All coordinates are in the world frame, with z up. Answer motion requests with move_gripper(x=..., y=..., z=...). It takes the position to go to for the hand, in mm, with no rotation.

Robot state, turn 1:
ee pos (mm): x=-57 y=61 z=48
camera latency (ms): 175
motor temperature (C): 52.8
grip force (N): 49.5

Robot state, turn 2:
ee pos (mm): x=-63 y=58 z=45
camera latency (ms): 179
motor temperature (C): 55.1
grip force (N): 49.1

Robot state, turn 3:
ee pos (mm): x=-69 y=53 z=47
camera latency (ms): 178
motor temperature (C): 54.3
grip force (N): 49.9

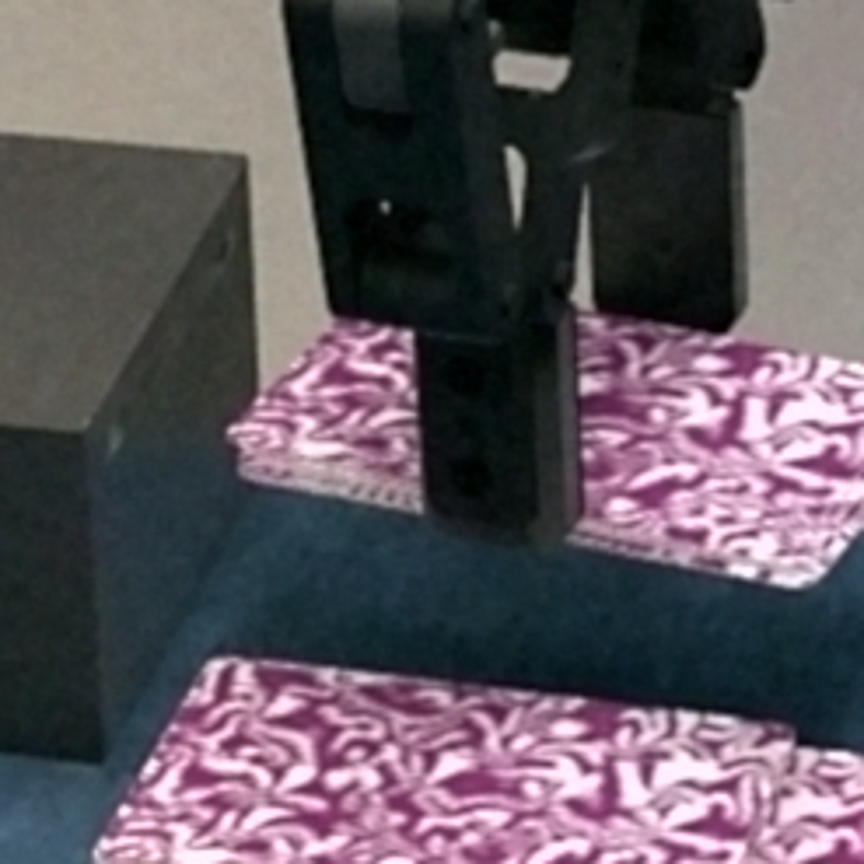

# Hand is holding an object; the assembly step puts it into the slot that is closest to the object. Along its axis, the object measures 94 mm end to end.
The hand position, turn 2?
x=-63 y=58 z=45
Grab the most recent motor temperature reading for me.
54.3 C
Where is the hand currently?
x=-69 y=53 z=47
